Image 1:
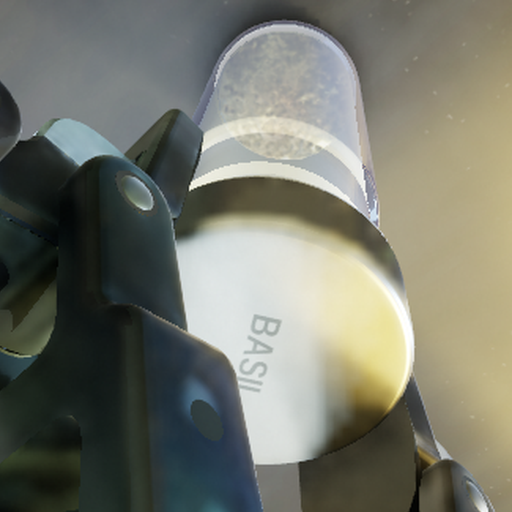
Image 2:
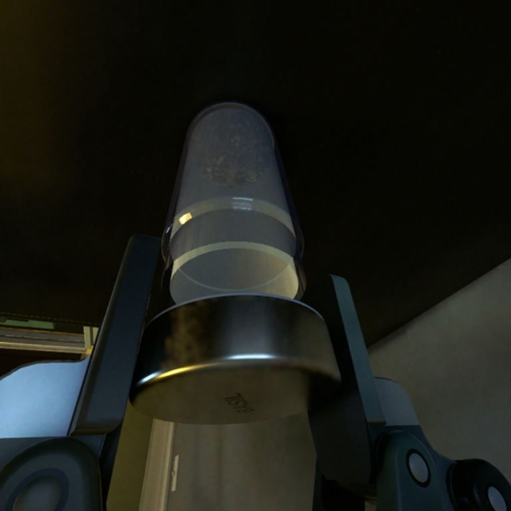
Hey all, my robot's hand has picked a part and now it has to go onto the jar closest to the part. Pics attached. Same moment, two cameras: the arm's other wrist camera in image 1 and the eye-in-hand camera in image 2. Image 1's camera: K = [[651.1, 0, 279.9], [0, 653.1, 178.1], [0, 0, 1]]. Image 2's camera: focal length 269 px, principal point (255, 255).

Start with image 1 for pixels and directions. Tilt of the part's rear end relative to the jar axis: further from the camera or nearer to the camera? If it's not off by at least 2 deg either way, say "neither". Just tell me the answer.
neither
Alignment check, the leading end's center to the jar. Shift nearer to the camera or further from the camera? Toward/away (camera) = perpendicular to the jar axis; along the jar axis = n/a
Further
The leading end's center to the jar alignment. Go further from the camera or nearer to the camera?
Further
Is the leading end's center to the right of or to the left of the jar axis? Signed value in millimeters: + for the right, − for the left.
0.7
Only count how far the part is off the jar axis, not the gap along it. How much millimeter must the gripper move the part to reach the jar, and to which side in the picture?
0.7 mm to the left
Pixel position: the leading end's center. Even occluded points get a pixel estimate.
(263, 298)
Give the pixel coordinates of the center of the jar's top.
(268, 224)
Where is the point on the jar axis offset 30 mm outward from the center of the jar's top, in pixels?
(255, 326)
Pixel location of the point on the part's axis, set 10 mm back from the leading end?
(257, 341)
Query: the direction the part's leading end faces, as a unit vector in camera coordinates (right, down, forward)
[0.05, -0.46, 0.89]
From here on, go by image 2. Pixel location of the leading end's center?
(237, 342)
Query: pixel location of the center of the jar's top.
(234, 259)
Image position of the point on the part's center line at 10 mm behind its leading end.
(238, 384)
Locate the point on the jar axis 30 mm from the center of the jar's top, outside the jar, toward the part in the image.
(237, 355)
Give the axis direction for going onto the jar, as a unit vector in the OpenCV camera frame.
[-0.07, -0.73, 0.67]
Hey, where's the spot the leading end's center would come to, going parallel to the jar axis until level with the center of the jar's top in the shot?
(234, 264)
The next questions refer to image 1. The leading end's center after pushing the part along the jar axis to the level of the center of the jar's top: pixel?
(273, 215)
